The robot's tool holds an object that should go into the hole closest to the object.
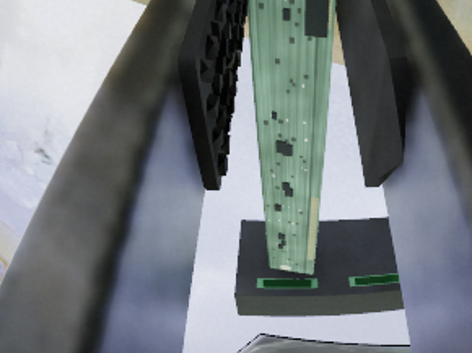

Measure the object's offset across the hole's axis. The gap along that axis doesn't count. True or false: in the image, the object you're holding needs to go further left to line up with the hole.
True
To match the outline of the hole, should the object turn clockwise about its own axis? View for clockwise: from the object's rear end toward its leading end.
No
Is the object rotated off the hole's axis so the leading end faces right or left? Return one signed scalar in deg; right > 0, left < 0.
0.8
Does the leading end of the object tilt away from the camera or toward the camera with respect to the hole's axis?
Away
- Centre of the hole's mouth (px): (287, 283)
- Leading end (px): (291, 270)
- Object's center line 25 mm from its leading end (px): (291, 248)
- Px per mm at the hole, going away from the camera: 1.7
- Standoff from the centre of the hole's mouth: 13.2 mm
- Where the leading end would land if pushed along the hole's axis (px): (290, 283)
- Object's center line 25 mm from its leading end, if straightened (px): (292, 241)
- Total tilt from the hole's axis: 7.5°
